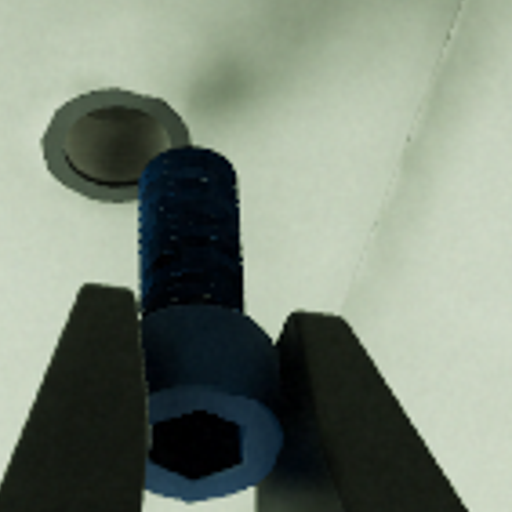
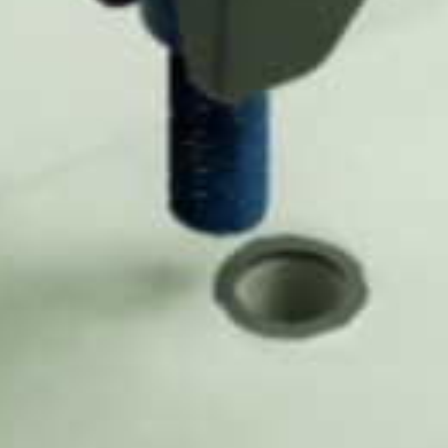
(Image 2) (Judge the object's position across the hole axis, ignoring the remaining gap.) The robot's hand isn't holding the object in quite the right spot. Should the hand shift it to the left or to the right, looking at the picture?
It should shift it to the right.

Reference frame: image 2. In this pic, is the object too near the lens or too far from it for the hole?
Too far

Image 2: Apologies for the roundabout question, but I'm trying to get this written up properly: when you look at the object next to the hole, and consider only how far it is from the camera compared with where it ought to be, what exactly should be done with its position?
Move it closer to the camera
